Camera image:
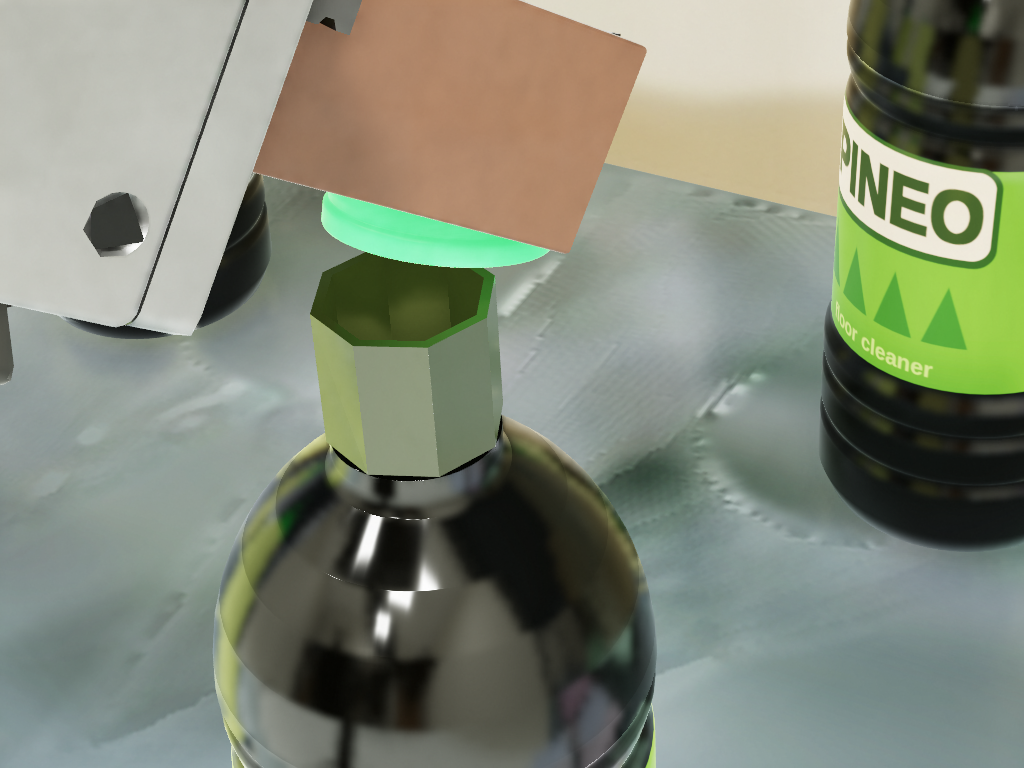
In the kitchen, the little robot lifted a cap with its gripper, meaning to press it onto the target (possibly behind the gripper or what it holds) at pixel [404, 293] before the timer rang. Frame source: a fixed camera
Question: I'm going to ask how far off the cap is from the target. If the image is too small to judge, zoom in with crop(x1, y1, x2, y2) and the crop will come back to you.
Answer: crop(180, 0, 630, 450)
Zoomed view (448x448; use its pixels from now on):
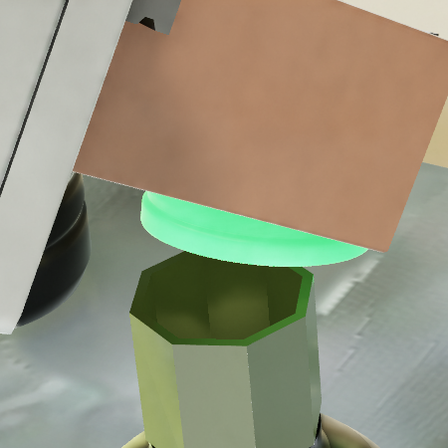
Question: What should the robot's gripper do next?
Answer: Tilt the cap's top 10° left and 15° towards the camera, pivoting on its leading end. Shift the cap 5.0 mm left and 2.9 mm towards the camera. Then slide it straight on.
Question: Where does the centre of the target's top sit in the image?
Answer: (223, 292)
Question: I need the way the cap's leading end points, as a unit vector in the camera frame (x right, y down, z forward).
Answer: [-0.11, 0.93, 0.35]
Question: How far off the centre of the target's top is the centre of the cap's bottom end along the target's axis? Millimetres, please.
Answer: 7.3 mm
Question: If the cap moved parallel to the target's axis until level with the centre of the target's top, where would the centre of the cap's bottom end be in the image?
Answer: (260, 277)
